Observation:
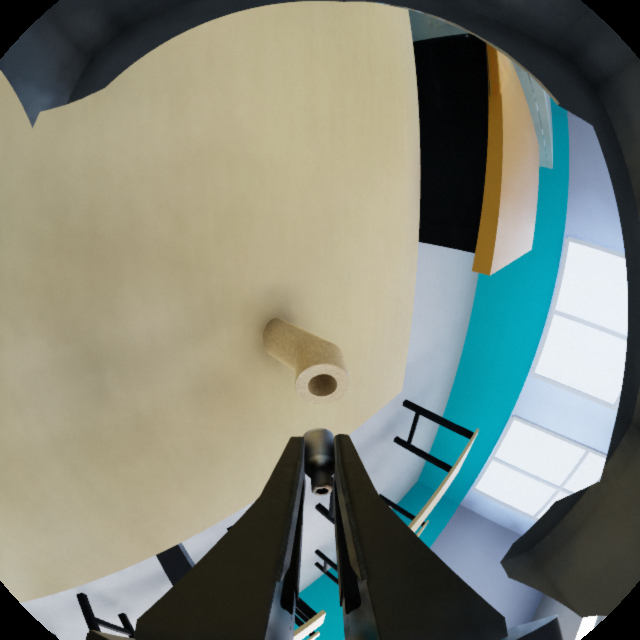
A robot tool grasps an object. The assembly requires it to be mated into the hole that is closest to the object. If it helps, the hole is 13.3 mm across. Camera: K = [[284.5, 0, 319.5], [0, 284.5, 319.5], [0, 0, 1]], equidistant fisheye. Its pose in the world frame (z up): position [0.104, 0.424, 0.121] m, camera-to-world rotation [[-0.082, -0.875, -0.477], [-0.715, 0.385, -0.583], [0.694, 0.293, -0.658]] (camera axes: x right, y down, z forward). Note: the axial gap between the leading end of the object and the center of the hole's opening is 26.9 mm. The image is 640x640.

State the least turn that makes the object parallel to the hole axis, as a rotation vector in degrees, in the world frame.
[0, 0, 0]
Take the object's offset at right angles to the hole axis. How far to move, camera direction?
1.8 mm toward the camera.
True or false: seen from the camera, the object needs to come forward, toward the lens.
True
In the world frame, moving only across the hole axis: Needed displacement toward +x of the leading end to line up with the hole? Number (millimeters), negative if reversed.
1.7
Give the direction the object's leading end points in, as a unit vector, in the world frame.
[0.00, -0.65, -0.76]
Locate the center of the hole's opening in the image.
(322, 385)
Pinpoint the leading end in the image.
(317, 437)
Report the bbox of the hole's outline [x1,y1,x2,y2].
[307, 374, 337, 396]
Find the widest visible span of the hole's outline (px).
29 px
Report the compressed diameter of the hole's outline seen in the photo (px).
22 px
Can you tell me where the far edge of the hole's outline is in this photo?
(323, 396)
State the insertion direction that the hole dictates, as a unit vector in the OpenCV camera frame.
[-0.07, -0.48, 0.87]
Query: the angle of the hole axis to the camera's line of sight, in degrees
42°
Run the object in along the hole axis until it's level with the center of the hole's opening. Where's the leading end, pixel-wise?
(314, 389)
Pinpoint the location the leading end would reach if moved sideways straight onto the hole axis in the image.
(327, 433)
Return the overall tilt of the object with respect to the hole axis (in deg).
1°
